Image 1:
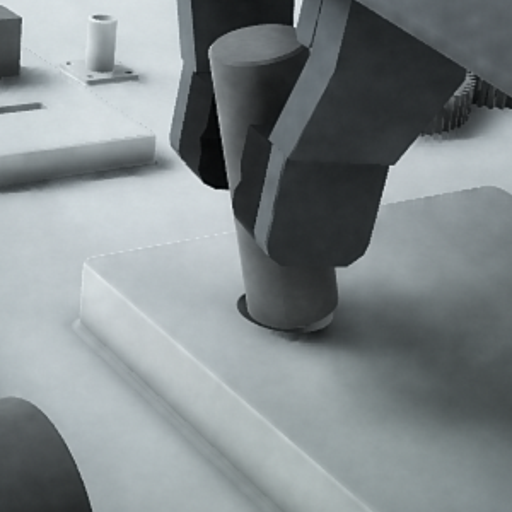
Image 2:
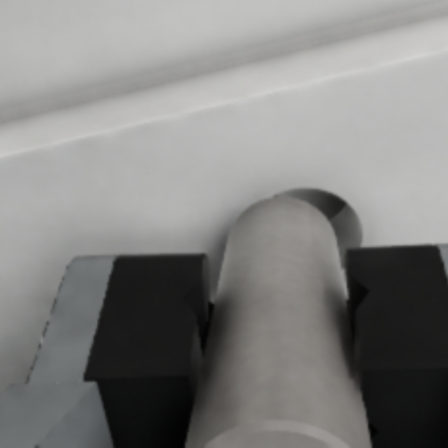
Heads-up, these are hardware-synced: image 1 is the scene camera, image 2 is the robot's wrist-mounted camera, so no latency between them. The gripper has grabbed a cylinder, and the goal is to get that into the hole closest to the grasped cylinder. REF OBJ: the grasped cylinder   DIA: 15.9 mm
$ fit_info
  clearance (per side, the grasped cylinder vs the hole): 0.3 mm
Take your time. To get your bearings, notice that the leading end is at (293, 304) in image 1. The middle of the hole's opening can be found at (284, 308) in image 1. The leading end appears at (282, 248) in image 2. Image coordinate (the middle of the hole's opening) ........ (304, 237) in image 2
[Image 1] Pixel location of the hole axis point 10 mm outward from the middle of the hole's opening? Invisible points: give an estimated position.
(291, 257)
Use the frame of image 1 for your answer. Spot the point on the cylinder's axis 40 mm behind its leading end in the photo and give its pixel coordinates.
(265, 96)
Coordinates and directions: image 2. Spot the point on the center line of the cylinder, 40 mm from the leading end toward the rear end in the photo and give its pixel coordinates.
(278, 436)
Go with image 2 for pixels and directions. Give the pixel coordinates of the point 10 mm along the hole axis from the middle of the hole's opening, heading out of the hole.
(307, 283)
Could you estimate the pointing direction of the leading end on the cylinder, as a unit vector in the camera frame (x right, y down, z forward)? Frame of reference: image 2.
[0.02, -0.15, 0.99]
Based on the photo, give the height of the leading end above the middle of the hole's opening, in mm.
2.6 mm
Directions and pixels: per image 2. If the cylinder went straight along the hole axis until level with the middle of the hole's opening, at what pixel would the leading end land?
(281, 236)
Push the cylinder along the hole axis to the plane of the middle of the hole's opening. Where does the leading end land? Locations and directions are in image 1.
(291, 317)
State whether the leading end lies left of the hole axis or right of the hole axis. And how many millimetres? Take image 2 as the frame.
Left, 3.4 mm
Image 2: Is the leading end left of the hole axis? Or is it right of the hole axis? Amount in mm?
Left, 3.4 mm
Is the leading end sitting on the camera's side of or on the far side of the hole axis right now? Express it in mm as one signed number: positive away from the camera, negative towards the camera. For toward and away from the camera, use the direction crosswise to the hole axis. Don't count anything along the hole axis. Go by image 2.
-0.2
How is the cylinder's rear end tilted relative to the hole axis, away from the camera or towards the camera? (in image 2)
Towards
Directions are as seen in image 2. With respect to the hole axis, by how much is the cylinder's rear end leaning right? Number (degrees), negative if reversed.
0
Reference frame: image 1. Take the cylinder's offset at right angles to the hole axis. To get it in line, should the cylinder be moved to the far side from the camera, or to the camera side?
To the far side from the camera, 3.1 mm.
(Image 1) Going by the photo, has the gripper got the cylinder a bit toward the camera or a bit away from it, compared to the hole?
A bit toward the camera, 3.1 mm.
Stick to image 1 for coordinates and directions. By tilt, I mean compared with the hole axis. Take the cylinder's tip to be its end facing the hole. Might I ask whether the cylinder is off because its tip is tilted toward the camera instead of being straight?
No
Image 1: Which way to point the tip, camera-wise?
Toward the camera.
